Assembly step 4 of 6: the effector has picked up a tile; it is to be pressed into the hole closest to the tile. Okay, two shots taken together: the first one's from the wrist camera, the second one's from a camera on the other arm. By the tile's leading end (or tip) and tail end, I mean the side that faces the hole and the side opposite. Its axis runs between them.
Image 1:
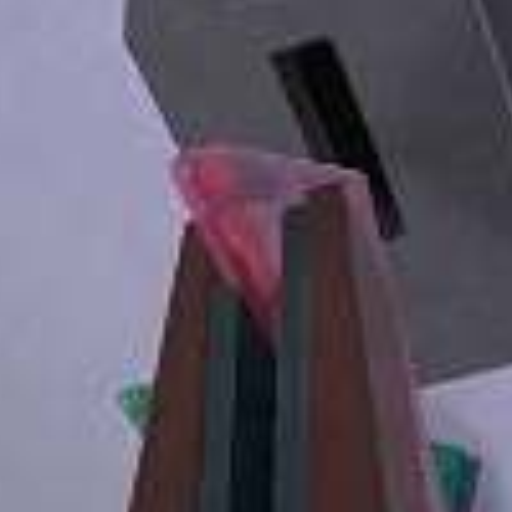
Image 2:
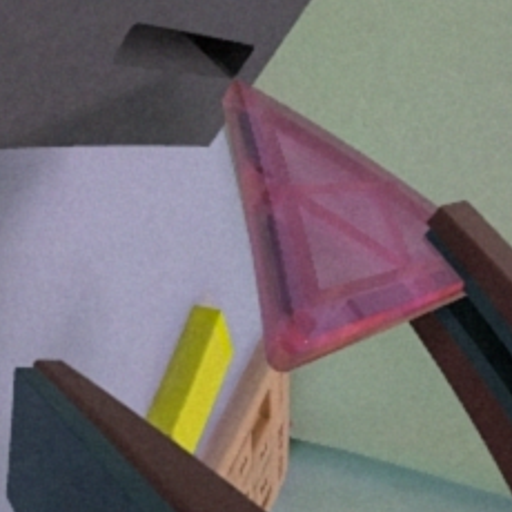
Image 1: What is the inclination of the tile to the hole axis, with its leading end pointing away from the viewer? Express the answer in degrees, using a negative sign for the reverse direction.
-1

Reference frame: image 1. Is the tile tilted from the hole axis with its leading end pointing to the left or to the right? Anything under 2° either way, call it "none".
Right

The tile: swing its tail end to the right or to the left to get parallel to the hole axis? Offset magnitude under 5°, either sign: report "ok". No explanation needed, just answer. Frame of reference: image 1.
ok

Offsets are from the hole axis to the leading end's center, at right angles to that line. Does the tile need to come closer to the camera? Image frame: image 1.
No.

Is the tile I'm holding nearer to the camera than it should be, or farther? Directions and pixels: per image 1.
It's nearer than it should be.

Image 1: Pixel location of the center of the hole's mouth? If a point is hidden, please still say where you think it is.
(341, 148)

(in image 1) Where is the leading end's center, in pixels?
(345, 179)

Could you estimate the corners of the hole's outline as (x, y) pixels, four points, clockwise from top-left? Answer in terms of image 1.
(267, 53), (330, 34), (409, 234), (351, 250)

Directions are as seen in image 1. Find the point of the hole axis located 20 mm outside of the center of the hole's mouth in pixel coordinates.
(351, 237)

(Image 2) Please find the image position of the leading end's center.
(229, 90)

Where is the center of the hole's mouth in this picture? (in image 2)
(189, 53)

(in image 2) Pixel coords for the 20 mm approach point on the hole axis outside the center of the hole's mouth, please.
(260, 124)

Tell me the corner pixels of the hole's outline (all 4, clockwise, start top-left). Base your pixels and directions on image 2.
(133, 22), (256, 46), (233, 79), (109, 64)

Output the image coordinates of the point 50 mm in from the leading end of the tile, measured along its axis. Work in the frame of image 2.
(422, 291)

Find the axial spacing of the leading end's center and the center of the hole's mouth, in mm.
9.9 mm

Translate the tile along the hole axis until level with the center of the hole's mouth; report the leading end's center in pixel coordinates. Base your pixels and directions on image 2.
(195, 56)

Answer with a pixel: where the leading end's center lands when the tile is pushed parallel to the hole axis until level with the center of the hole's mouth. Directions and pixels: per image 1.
(340, 136)
